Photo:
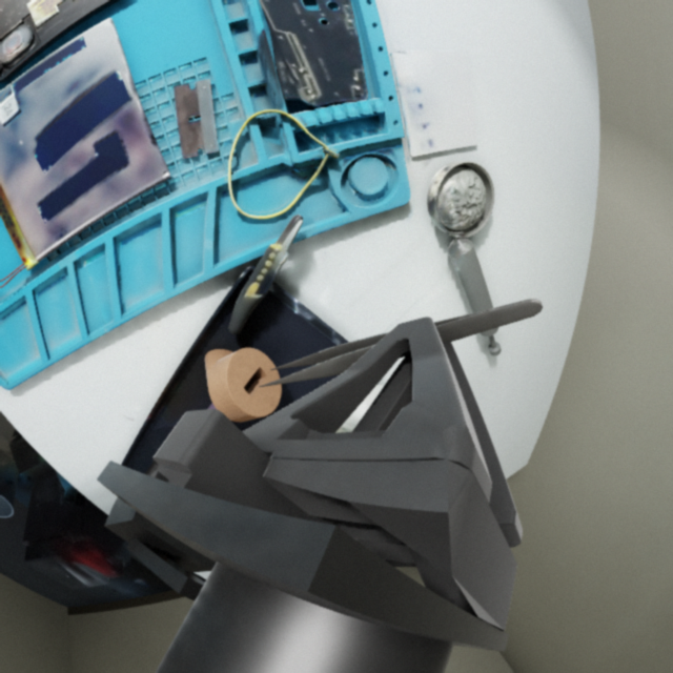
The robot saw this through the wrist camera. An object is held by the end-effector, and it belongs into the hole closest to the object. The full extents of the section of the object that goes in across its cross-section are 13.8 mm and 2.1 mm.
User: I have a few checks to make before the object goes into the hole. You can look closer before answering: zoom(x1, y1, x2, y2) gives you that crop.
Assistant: zoom(220, 290, 360, 430)
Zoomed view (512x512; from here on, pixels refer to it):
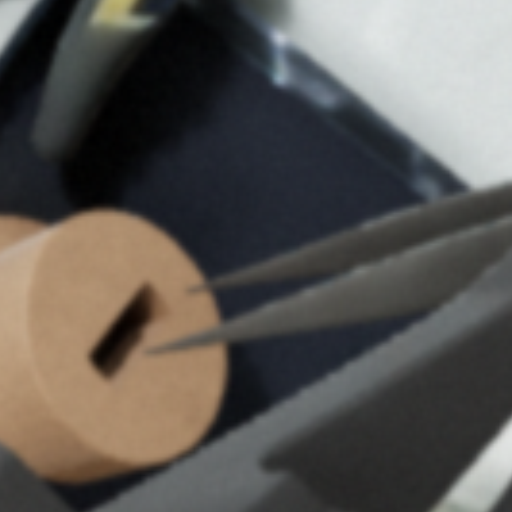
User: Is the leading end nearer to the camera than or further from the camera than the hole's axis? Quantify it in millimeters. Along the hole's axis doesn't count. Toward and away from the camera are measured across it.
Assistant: 3.8 mm nearer
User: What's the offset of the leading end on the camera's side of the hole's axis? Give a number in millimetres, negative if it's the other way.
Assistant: 3.8
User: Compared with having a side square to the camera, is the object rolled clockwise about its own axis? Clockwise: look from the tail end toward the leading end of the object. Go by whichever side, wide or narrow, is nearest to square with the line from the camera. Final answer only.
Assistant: no
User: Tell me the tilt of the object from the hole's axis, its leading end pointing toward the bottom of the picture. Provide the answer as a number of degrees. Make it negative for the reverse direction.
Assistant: -4
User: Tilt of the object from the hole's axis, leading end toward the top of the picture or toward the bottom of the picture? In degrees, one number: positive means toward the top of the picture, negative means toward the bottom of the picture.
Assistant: 4
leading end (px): (165, 322)
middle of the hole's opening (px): (132, 334)
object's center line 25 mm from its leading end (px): (291, 290)
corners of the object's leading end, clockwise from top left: (185, 289), (188, 292), (144, 356), (141, 352)
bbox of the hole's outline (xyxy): [86, 279, 174, 393]
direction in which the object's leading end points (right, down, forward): [-0.80, 0.24, 0.56]
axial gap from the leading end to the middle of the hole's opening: 12.0 mm
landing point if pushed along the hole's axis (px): (114, 340)
